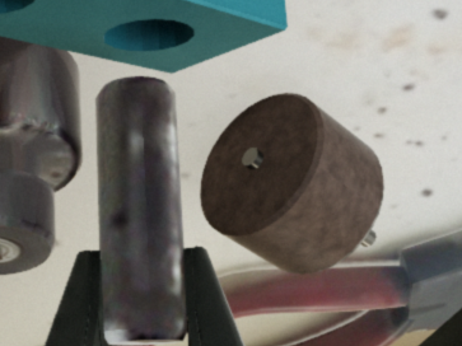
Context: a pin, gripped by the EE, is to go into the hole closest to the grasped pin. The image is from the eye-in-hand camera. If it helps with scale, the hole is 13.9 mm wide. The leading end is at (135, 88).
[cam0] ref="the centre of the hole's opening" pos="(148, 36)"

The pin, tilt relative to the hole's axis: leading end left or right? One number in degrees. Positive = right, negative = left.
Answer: 1
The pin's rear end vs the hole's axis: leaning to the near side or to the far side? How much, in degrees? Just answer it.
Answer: Near side, 5°
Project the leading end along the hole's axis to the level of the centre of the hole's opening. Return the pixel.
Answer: (132, 38)
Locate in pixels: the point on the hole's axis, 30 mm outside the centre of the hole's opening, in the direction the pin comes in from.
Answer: (160, 231)
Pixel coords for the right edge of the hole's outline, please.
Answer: (194, 33)
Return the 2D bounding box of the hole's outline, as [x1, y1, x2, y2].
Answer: [103, 19, 194, 51]
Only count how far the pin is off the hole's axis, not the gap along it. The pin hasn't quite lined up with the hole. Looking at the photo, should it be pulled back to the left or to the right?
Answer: It should be pulled back to the right.
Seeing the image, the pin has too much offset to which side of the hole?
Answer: The left
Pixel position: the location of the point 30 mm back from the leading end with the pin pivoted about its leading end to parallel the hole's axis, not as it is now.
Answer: (146, 289)
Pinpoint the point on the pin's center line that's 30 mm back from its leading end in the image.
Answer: (143, 287)
